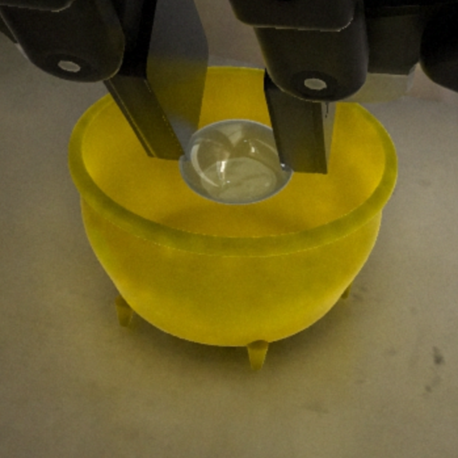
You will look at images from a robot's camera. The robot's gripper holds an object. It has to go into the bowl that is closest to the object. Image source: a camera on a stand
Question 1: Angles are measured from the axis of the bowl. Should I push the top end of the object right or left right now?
Right

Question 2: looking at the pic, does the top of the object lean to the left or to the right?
left

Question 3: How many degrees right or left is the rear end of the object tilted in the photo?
3° left.

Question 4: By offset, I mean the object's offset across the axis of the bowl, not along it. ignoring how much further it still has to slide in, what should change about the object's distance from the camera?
make it farther

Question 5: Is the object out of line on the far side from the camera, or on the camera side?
On the camera side, 15.8 mm.
